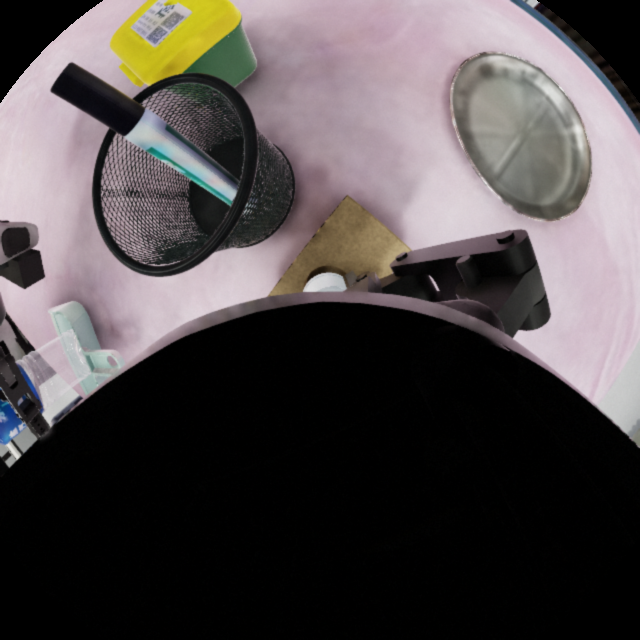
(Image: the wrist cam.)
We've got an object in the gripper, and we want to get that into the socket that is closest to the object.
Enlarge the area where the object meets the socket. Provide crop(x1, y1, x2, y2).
crop(270, 250, 380, 360)
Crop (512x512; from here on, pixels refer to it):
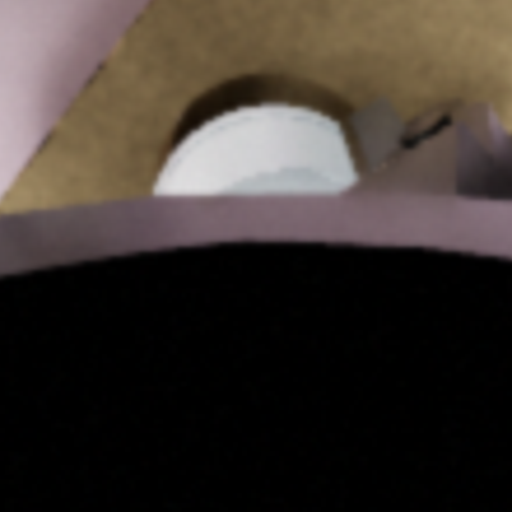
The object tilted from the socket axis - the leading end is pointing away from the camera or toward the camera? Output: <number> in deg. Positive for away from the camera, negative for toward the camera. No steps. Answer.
-6
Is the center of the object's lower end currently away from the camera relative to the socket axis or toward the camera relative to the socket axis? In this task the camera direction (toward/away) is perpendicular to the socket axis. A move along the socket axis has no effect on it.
away
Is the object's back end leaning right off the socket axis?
yes
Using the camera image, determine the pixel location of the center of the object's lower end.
(268, 214)
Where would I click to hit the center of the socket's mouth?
(270, 188)
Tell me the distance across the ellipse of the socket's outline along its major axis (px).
232 px
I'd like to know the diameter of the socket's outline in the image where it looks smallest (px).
222 px
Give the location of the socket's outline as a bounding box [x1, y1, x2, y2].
[156, 73, 386, 297]
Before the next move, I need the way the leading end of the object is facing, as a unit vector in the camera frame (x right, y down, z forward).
[-0.09, -0.51, 0.86]
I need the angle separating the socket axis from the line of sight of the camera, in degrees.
15 deg
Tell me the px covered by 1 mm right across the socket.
7.7
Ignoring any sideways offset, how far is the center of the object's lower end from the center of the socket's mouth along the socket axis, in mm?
4.9 mm
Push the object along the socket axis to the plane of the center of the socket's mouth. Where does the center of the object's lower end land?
(271, 204)
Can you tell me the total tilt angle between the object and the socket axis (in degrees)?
15 deg
